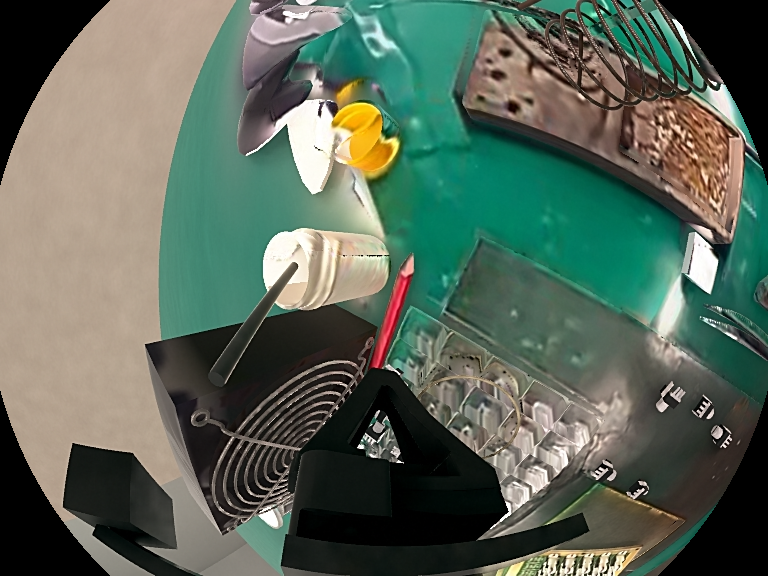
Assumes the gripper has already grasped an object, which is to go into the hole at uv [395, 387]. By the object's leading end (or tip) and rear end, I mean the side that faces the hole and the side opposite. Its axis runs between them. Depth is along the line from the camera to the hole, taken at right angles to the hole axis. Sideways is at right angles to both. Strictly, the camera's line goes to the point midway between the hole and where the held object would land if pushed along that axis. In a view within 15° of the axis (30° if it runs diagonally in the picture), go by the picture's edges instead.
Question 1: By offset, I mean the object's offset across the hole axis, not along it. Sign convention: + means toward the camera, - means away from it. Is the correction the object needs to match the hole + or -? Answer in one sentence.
The correction is -.
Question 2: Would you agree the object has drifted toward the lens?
Yes
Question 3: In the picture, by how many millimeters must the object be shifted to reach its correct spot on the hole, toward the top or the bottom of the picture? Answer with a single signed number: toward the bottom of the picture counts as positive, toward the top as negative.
+4 mm
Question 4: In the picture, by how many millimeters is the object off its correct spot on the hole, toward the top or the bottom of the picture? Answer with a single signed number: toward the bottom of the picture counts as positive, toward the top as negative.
-4 mm
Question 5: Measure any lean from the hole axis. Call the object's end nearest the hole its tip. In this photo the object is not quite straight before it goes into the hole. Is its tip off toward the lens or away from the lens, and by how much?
Toward the lens, 7°
